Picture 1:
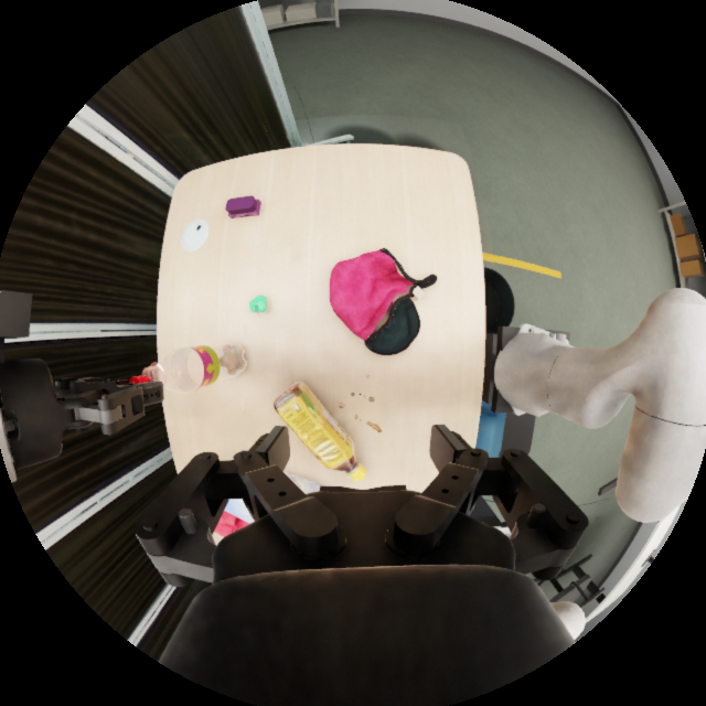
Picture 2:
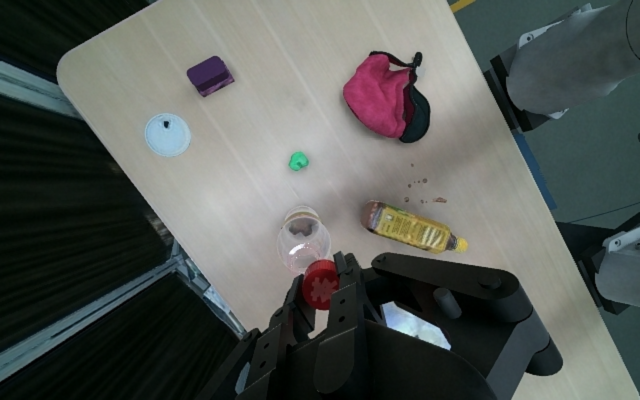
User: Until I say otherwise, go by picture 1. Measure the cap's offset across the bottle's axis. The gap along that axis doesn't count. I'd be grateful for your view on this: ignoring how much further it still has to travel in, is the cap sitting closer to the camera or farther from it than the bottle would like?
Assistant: closer
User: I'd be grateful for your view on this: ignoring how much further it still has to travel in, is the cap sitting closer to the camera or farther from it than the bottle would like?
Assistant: closer
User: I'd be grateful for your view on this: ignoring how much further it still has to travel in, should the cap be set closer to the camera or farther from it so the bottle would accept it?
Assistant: farther
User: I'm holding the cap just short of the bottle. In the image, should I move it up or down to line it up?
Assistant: up
